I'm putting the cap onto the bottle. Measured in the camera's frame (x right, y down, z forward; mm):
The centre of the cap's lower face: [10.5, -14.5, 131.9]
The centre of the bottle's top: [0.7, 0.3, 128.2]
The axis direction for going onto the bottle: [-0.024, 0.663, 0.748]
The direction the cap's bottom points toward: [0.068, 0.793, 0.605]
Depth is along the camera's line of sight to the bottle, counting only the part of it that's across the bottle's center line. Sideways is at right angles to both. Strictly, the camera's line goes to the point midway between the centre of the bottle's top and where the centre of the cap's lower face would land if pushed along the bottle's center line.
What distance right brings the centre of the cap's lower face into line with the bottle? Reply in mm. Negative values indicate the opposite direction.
-8
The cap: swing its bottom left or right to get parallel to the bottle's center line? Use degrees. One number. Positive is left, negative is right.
6.2
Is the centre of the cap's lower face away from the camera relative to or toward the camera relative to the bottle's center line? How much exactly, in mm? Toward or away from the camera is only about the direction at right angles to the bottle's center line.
Away, 14 mm
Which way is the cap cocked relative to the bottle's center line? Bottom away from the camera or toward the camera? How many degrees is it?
Toward, 10.6°
